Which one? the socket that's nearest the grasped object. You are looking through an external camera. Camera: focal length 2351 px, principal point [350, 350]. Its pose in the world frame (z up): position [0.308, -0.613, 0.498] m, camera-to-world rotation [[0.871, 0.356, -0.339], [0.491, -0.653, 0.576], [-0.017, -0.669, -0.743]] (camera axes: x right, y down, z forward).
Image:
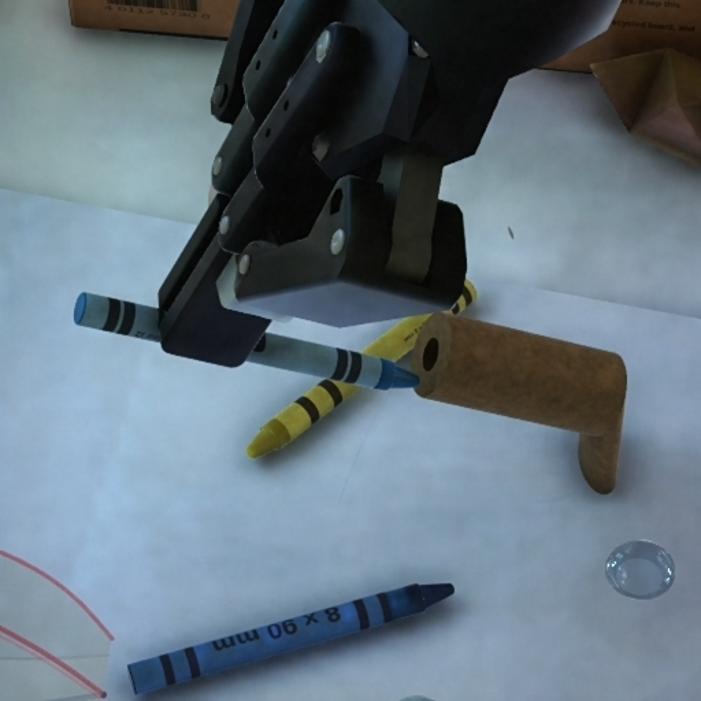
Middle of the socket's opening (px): [430, 354]
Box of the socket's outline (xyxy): [422, 337, 438, 371]
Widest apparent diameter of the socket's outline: 35 px
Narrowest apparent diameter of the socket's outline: 14 px
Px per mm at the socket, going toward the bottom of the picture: 3.9
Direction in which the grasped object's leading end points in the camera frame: [0.90, 0.20, 0.40]
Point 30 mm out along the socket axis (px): [323, 329]
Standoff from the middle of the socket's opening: 3 mm
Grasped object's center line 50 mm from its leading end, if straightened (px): [237, 341]
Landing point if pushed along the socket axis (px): [428, 384]

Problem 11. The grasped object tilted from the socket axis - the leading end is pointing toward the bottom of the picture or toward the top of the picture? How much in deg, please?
0 deg

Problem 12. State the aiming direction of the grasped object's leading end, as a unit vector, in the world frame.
[0.72, 0.54, -0.44]

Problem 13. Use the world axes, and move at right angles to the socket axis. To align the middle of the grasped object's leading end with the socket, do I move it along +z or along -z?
+z

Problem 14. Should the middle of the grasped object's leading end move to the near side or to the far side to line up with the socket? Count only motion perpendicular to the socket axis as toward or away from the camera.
Far side

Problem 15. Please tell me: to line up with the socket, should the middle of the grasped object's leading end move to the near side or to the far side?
Far side

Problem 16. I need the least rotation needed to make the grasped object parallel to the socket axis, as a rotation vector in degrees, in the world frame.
[0, 0, -1]

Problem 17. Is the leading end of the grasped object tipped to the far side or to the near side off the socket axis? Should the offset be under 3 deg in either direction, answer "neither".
neither
